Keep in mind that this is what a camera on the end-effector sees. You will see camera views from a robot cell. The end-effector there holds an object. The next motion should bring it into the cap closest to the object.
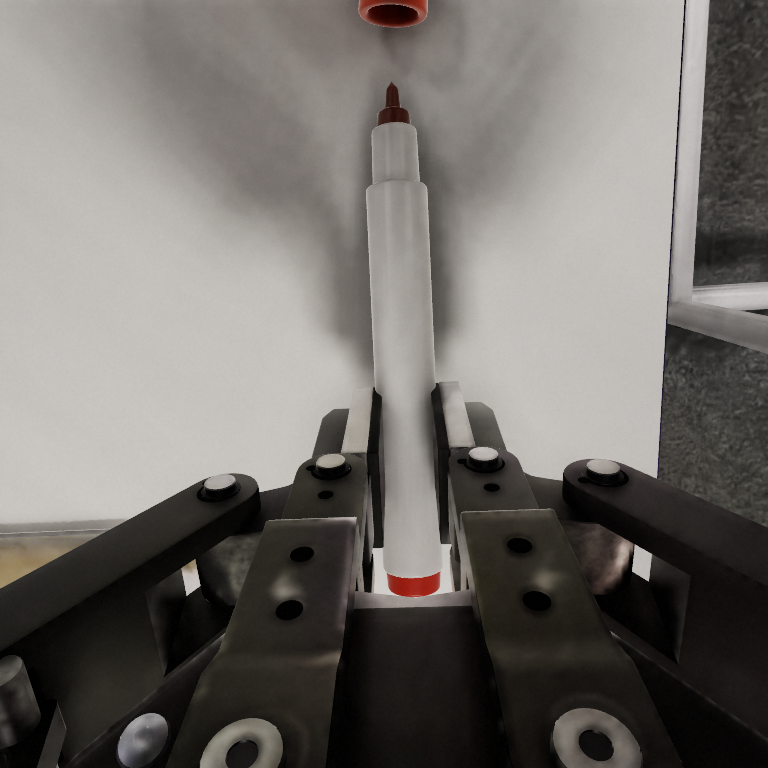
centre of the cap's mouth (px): [392, 15]
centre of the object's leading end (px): [391, 81]
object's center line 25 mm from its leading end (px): [396, 184]
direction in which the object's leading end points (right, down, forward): [-0.05, -1.00, -0.03]
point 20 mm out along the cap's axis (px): [389, 106]
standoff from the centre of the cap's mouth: 14.3 mm
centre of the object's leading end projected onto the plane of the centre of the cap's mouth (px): [394, 14]
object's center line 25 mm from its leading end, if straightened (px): [387, 189]
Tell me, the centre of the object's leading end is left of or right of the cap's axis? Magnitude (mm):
0.3 mm right
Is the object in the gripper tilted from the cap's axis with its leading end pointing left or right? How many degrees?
5° left
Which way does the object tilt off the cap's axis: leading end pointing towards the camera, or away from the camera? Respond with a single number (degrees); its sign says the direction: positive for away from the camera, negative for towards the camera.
+13
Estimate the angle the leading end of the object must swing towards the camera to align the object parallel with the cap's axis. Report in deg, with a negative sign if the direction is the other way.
+13
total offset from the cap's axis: 0.6 mm
